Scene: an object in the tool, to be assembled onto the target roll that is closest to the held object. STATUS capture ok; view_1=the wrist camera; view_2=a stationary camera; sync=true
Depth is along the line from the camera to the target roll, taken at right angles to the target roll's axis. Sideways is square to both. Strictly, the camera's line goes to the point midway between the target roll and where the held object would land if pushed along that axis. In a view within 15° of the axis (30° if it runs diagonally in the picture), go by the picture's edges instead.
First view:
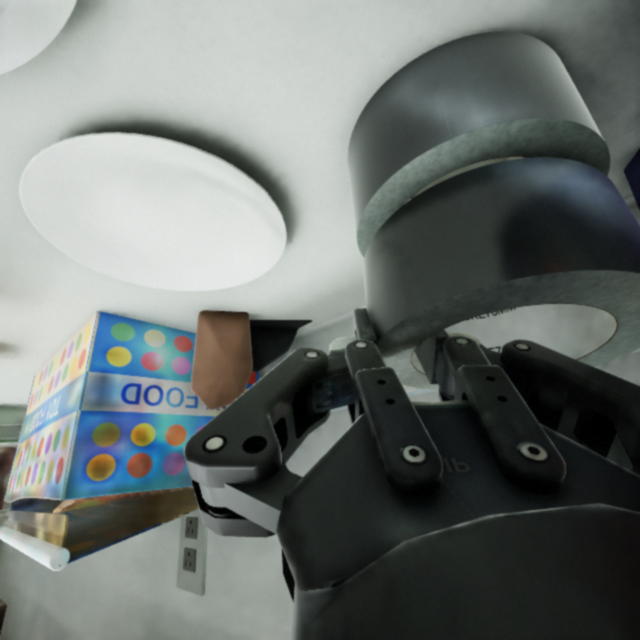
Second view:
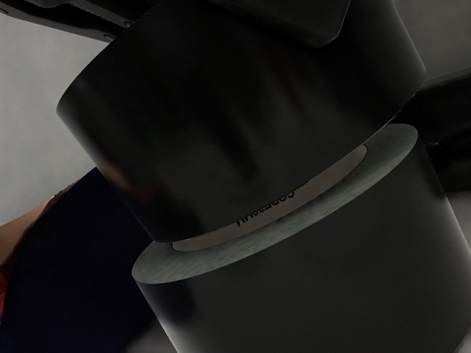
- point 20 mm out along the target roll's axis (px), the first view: (479, 258)
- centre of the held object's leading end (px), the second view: (274, 147)
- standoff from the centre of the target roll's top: 12.1 mm
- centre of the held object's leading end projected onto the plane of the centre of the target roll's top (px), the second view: (287, 175)
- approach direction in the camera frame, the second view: [0.47, 0.88, 0.13]
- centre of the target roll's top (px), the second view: (265, 191)

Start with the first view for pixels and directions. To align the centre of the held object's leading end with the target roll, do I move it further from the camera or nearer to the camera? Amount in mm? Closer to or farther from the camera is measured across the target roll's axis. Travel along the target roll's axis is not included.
nearer, 13.4 mm

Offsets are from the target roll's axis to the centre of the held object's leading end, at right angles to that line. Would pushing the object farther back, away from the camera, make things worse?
Yes
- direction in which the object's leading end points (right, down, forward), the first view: [0.00, -0.87, 0.48]
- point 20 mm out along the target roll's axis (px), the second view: (240, 144)
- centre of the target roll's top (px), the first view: (469, 223)
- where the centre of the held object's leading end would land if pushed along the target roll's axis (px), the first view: (471, 237)
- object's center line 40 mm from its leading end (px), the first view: (497, 328)

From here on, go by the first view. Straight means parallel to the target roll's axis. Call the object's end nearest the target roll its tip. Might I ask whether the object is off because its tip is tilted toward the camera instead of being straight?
No

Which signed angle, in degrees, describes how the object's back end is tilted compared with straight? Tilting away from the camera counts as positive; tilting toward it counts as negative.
-7°
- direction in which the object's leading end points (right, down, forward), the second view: [0.55, 0.81, 0.21]
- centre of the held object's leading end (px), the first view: (477, 257)
